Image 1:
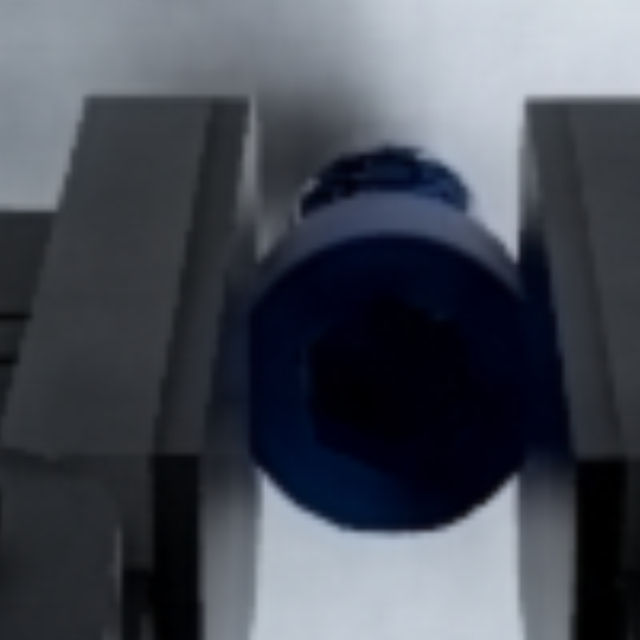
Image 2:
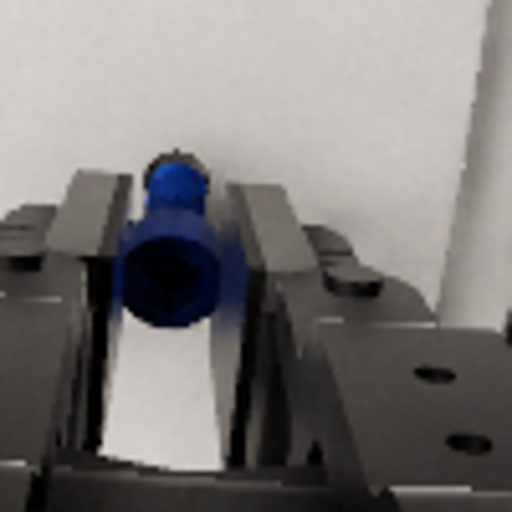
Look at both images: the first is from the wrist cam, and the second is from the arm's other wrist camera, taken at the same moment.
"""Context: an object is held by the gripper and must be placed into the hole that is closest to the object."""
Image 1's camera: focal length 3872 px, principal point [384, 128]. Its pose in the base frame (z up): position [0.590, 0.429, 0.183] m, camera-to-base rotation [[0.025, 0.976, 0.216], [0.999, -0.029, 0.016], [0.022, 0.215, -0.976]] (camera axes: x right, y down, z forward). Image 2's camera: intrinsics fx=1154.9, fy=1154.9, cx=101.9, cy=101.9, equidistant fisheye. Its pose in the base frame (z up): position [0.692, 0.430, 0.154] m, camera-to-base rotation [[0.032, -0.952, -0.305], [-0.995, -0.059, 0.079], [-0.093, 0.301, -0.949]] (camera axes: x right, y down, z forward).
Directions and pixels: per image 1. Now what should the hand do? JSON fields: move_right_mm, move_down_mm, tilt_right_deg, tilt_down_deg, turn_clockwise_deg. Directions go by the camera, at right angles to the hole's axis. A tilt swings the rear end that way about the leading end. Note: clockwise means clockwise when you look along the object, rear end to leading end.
{"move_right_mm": 0.1, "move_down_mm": 0.4, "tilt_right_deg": 1, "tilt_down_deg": 2, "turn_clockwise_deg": 0}
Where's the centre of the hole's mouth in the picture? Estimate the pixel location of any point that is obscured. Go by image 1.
[384, 238]
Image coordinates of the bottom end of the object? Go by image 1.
[383, 233]
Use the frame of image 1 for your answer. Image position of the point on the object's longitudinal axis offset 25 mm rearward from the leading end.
[389, 366]
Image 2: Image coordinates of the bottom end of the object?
[176, 187]
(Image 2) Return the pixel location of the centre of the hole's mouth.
[176, 182]
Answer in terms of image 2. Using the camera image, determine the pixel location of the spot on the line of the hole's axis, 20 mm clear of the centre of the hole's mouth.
[170, 242]
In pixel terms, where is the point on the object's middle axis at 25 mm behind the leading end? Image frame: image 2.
[171, 271]
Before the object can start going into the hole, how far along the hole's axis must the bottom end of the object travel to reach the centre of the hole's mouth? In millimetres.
0.8 mm
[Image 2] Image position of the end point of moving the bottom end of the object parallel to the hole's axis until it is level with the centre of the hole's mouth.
[176, 185]
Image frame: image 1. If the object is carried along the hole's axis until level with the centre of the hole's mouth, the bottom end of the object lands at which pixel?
[383, 229]
